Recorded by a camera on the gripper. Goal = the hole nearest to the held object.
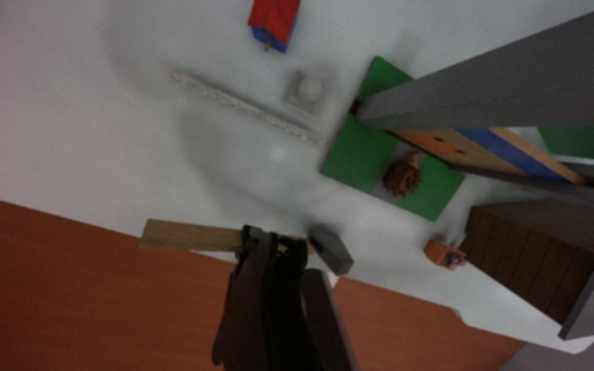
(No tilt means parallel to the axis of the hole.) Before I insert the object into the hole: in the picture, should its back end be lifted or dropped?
Dropped
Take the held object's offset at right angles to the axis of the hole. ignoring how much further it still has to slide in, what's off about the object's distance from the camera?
it's too close
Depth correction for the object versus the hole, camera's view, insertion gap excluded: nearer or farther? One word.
farther
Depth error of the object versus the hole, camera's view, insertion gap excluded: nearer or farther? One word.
nearer
